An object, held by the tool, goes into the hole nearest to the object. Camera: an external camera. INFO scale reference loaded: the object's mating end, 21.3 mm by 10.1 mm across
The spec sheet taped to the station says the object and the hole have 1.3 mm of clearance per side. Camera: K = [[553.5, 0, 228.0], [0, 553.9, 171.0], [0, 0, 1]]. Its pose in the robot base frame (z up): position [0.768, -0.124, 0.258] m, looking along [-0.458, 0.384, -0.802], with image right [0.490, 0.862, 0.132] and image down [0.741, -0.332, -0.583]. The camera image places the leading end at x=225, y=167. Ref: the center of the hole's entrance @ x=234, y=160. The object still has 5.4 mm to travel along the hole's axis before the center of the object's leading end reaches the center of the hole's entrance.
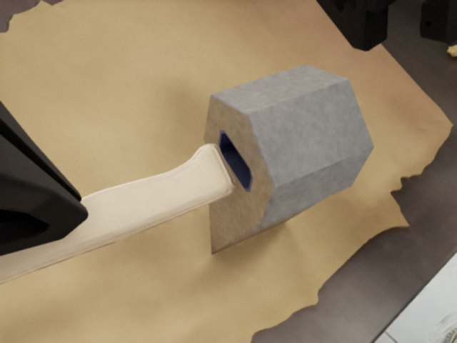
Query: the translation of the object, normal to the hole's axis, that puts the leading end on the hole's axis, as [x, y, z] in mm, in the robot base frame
[-1.8, 0.0, -1.0]
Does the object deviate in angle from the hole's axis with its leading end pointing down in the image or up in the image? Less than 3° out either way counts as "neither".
neither
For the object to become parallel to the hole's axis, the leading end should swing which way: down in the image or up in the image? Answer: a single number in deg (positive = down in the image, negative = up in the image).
0
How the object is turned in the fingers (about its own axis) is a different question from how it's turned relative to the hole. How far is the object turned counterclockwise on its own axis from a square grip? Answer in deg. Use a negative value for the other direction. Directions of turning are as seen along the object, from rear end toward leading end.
-15
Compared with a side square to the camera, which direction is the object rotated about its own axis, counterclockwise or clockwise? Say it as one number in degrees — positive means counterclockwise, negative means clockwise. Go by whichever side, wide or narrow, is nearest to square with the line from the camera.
13
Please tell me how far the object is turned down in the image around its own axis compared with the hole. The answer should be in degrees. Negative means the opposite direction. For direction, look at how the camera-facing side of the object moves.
17
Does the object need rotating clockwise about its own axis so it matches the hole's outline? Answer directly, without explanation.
No
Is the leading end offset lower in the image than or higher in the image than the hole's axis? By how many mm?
Lower, 1.1 mm
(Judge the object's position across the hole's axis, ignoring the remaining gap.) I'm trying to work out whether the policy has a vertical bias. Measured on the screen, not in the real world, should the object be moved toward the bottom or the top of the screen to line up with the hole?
Top
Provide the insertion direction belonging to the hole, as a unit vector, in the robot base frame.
[0.00, 1.00, 0.00]
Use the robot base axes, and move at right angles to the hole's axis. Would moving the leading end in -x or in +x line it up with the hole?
-x
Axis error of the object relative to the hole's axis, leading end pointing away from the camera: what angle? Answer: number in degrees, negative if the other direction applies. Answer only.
-4
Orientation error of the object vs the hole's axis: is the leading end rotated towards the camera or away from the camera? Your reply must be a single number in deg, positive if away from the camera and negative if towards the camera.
-4
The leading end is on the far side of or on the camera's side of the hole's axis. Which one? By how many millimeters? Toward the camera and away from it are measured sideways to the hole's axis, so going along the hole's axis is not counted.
Camera's side, 1.7 mm
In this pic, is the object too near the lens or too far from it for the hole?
Too near
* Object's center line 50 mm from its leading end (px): x=103, y=214
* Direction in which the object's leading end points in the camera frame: [0.89, -0.34, 0.31]
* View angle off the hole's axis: 66°
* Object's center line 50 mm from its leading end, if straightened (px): x=104, y=213
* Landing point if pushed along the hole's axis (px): x=237, y=162
